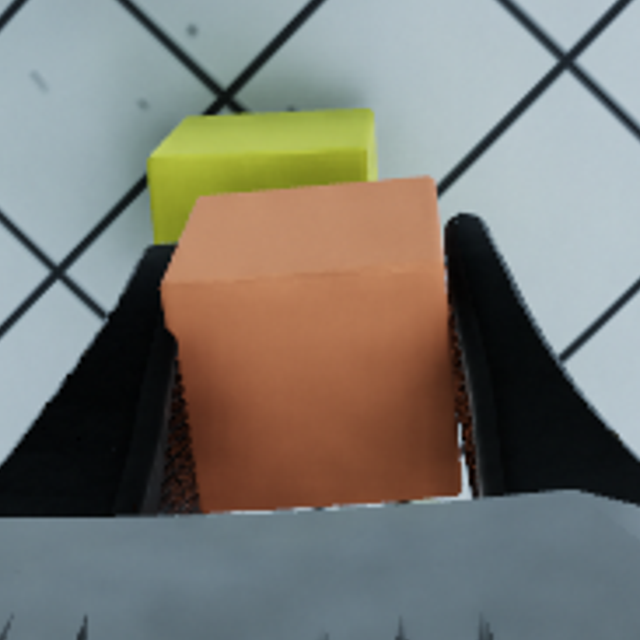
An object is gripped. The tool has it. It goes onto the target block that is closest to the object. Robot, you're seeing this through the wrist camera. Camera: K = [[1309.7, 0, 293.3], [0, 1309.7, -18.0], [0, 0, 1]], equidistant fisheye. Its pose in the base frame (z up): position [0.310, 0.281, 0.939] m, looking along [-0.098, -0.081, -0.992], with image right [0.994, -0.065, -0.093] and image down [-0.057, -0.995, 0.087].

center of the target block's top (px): (262, 261)
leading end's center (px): (326, 291)
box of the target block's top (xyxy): [143, 147, 379, 367]
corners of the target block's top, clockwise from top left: (143, 156), (367, 147), (379, 362), (163, 367)
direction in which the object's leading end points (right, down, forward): [0.07, -0.17, 0.98]
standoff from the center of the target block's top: 0.0087 m
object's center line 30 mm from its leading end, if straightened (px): (310, 366)
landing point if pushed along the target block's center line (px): (330, 273)
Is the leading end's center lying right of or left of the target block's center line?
right
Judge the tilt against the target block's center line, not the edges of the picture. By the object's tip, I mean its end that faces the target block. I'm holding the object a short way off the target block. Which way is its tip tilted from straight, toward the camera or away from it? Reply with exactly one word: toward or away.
toward
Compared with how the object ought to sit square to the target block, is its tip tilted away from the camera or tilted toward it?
Toward it
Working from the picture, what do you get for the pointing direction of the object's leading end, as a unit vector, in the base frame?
[-0.02, 0.09, -1.00]
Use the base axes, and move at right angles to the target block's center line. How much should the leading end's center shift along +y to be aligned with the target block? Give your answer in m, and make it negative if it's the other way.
0.0023
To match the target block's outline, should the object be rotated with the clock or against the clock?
with
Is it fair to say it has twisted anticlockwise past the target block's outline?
Yes
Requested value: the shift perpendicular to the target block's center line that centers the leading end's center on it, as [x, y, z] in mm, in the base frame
[-10.4, 2.3, 0.0]
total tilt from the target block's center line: 5 degrees
